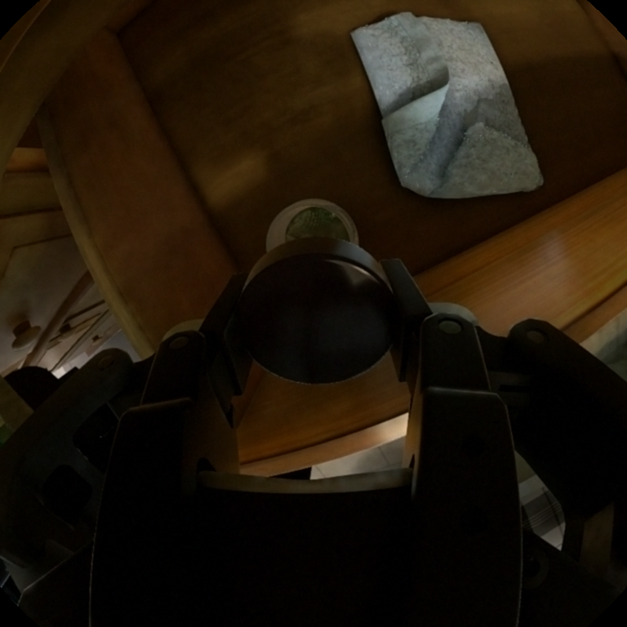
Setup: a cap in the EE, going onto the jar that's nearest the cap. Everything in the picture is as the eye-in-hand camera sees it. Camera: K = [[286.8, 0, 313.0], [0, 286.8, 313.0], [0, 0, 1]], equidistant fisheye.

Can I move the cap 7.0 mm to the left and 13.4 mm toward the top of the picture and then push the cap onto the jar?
Not yet. Swing the cap's tail end 5 degrees to the left and 16 degrees toward the top of the picture, pivoting on its leading end. Then make that move, and slide it straight on.
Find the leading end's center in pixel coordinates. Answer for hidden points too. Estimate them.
(317, 306)
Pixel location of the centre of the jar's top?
(309, 246)
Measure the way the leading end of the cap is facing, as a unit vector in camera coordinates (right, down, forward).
[0.02, -0.58, 0.81]
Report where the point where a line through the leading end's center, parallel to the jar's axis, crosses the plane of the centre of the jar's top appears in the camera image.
(326, 277)
